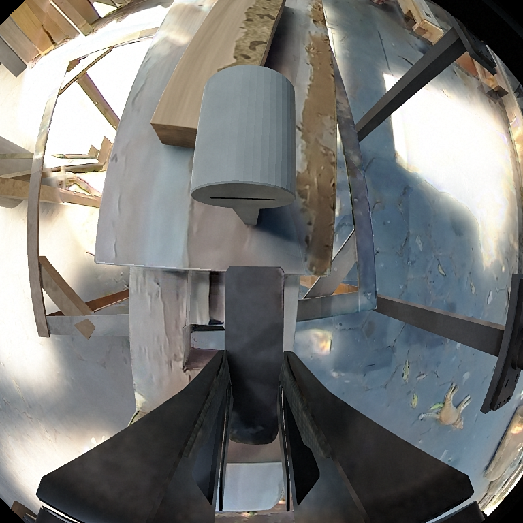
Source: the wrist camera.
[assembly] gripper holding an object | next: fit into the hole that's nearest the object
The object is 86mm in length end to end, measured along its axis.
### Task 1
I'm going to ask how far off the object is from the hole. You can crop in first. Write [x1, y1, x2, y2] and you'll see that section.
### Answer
[100, 120, 410, 430]
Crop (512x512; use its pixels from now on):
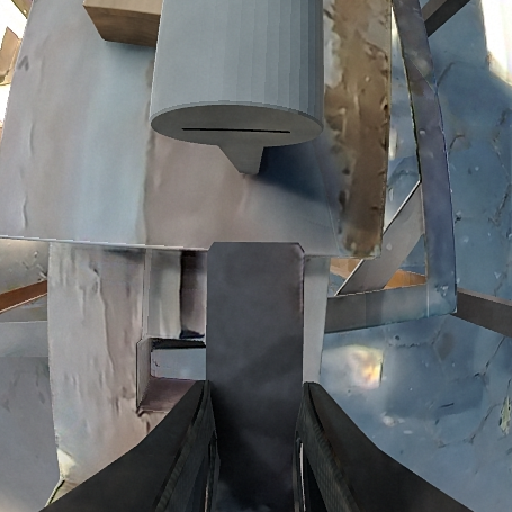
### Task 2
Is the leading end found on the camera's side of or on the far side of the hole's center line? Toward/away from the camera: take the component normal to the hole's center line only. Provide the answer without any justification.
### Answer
Far side
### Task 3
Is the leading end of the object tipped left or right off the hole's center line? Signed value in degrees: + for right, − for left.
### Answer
-1
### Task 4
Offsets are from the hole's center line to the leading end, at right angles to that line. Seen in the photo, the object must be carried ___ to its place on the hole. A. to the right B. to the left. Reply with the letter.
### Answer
B
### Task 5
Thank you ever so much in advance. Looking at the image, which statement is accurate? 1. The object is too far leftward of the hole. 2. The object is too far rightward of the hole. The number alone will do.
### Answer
2
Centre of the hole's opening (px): [236, 130]
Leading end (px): [256, 241]
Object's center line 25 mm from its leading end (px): [254, 346]
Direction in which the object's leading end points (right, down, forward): [0.02, -1.00, -0.01]
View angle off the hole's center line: 76°
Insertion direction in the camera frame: [0.03, -1.00, -0.01]
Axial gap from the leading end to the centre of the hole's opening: 24.8 mm
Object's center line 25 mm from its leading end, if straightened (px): [253, 346]
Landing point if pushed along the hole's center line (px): [260, 135]
